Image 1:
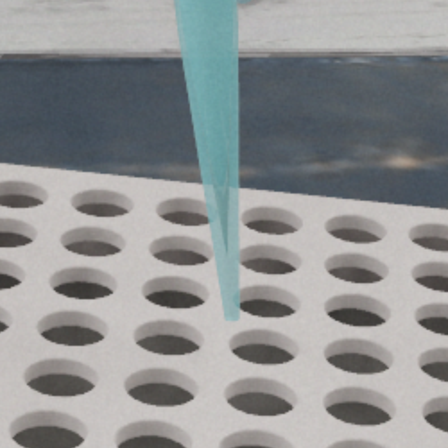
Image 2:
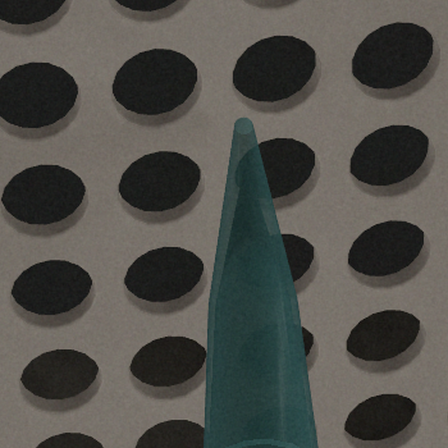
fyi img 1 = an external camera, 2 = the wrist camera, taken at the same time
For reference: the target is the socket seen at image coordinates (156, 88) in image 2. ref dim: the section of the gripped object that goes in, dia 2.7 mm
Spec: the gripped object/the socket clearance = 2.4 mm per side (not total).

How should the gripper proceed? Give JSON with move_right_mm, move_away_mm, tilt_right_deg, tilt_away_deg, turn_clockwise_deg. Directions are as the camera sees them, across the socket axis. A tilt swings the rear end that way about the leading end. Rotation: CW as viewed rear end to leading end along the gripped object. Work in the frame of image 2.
{"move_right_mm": -6.1, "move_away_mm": -3.6, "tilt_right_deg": 7, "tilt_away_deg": 11, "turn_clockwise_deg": 0}
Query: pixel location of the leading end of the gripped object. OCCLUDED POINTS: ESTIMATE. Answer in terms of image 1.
[232, 319]
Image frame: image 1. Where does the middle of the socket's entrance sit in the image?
[168, 336]
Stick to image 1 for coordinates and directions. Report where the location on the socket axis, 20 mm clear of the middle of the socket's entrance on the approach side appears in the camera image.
[179, 169]
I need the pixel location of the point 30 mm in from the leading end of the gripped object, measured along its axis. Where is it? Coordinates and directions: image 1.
[208, 37]
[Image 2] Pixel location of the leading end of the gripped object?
[243, 125]
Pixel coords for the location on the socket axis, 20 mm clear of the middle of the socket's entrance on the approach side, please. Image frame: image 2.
[194, 221]
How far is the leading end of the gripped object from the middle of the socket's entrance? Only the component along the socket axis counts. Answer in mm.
4.1 mm
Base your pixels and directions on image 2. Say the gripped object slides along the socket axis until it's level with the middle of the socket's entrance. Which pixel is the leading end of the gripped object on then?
[234, 100]
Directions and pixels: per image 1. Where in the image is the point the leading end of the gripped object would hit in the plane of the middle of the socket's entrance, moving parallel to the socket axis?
[229, 352]
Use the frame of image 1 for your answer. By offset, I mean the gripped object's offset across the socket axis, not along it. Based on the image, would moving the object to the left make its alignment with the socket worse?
No
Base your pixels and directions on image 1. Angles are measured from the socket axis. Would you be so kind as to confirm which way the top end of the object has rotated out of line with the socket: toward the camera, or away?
Away
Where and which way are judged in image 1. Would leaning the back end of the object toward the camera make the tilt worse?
No
